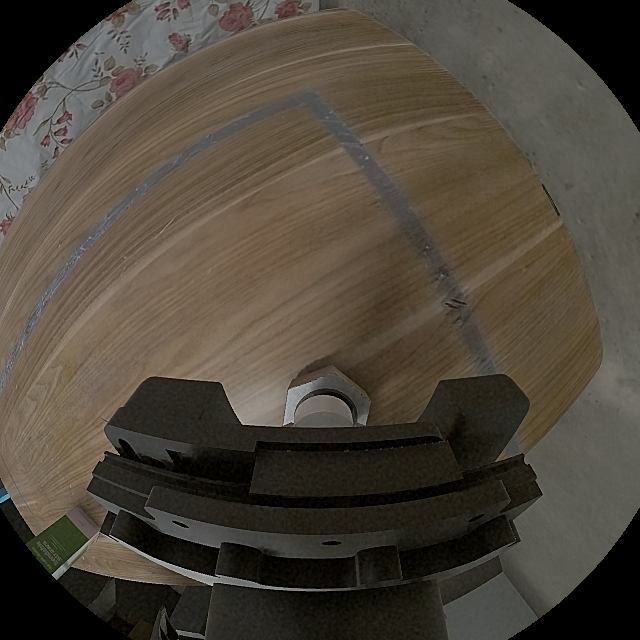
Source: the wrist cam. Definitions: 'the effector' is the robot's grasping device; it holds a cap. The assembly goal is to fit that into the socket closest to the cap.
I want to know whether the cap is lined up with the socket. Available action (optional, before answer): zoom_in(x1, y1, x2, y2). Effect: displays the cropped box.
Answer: zoom_in(270, 340, 380, 450)
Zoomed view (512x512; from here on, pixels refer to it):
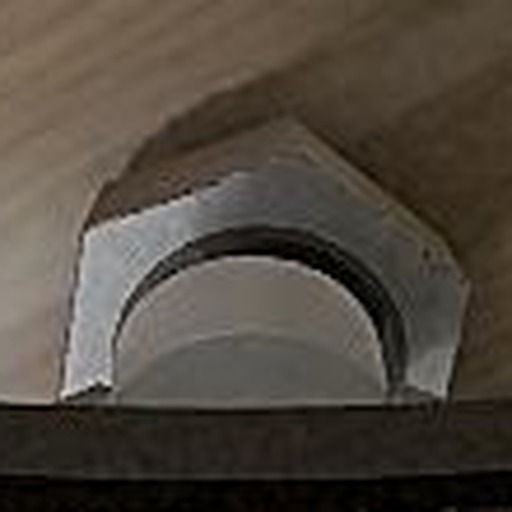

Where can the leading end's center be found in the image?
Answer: (247, 369)

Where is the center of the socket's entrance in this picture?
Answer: (259, 366)

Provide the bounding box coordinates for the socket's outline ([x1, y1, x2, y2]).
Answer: [125, 238, 394, 483]

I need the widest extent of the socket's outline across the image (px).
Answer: 271 px

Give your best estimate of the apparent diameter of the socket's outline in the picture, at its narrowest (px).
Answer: 244 px

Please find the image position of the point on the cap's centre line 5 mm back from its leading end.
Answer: (248, 389)

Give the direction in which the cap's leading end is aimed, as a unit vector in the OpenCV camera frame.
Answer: [-0.01, -0.22, 0.98]

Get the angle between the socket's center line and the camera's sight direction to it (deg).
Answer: 21.7 degrees

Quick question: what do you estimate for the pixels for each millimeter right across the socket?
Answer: 6.5

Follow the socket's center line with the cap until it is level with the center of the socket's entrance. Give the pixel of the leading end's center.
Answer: (246, 331)

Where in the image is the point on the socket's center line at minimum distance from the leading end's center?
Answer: (262, 406)

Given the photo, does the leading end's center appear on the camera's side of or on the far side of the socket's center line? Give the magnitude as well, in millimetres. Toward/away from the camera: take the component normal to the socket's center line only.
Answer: camera's side, 5.8 mm

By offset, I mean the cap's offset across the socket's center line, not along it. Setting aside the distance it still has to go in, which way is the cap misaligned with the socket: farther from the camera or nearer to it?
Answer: Nearer

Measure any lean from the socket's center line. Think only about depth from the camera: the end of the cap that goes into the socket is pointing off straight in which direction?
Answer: Toward the camera

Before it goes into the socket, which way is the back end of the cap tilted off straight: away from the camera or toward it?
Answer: The back end is tilted 13.0° away from the camera.
